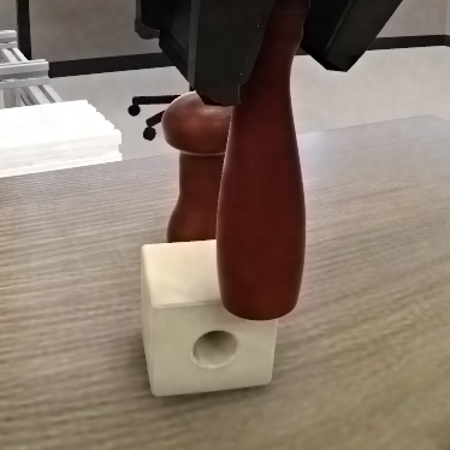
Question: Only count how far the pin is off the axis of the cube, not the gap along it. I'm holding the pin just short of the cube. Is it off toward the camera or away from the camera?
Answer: It's off toward the camera.

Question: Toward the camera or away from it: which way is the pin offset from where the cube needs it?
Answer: Toward

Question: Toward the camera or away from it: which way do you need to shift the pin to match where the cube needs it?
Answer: Away

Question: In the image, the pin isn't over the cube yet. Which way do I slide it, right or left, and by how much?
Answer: Left, 12.6 mm

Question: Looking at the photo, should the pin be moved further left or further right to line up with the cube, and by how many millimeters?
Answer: Further left, 12.6 mm

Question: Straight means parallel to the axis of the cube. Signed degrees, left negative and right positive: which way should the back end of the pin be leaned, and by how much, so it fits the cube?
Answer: +2.1°

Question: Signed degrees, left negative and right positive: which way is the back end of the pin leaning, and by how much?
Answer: -2.1°

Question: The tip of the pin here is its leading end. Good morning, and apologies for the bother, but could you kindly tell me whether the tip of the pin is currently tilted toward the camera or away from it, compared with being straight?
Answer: Toward

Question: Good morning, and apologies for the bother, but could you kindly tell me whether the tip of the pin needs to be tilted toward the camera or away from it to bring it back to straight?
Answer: Away

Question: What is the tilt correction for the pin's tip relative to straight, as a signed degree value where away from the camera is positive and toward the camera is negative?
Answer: +1.9°
